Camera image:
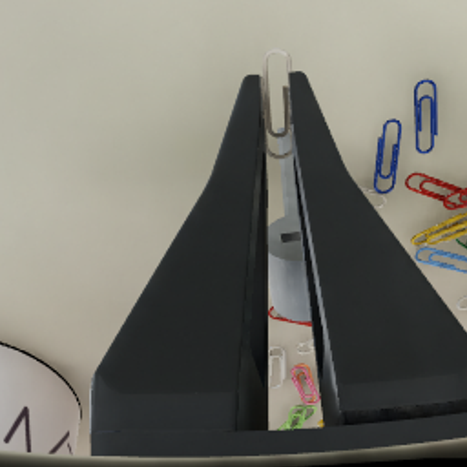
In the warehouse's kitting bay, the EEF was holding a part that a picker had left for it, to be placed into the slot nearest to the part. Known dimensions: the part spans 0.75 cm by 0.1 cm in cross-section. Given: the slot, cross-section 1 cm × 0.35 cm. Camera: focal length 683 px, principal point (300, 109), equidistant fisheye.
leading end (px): (280, 158)
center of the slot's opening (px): (299, 235)
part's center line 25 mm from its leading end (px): (273, 58)
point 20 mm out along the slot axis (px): (291, 169)
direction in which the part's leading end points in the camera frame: [0.04, 0.88, 0.47]
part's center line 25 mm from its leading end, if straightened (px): (267, 59)
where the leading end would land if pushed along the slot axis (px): (291, 237)
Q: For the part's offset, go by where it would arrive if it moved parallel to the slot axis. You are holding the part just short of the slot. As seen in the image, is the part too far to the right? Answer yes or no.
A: No
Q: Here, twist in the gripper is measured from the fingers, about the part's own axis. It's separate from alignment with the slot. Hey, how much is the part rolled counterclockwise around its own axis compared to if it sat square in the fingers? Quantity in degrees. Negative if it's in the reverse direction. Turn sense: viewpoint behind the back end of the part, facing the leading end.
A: -1
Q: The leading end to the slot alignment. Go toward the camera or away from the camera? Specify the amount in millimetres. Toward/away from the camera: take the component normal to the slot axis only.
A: 0 mm
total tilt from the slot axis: 3 degrees
